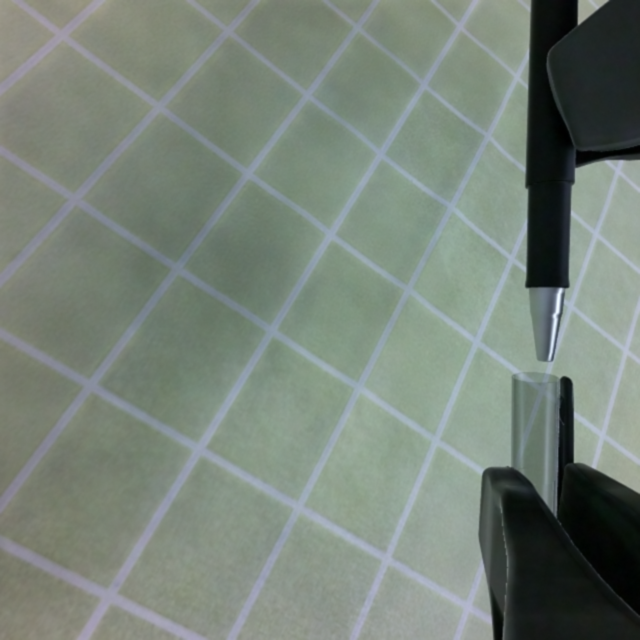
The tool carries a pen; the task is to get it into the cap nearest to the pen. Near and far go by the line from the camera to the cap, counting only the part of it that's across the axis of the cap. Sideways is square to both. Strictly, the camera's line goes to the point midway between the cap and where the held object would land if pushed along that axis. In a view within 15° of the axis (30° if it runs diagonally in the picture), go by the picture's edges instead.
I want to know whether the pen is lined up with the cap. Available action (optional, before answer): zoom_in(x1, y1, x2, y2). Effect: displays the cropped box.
zoom_in(420, 230, 640, 450)
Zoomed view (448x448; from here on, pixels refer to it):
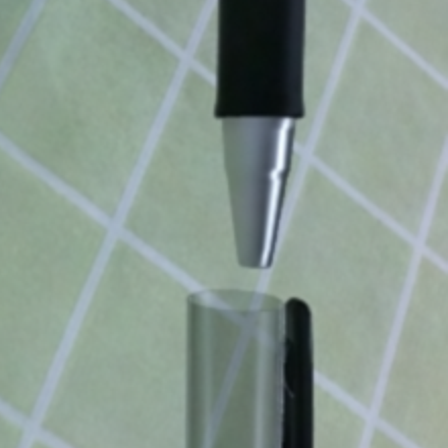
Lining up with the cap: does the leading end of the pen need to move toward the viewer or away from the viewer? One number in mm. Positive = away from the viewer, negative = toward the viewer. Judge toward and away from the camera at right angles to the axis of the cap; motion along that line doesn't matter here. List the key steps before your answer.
Leading end at (254, 267), cap at (234, 299)
Gap along the axis ≈ 4.6 mm
Pushed straight in, it lands at (253, 310)
Its miss has a component of 9.2 px toward the viewer
Scale that way ≈ 2.26 px/mm
Offset = 9.2 / 2.26 = 4.1 mm
So: 4.1
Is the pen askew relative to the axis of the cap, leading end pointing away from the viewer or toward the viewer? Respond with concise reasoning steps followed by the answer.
If it were straight, the pen would be seen about 78° from end-on
It's seen about 85° from end-on
Its rear end leans 85 - 78 = 7° away from the viewer, so its leading end points toward the viewer
So: toward
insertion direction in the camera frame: [0.04, 0.99, 0.13]
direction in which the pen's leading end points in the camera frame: [-0.01, 1.00, 0.03]
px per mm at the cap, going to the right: 10.1
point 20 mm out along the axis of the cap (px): (237, 115)
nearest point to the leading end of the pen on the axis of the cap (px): (235, 258)
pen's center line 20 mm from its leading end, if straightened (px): (258, 73)
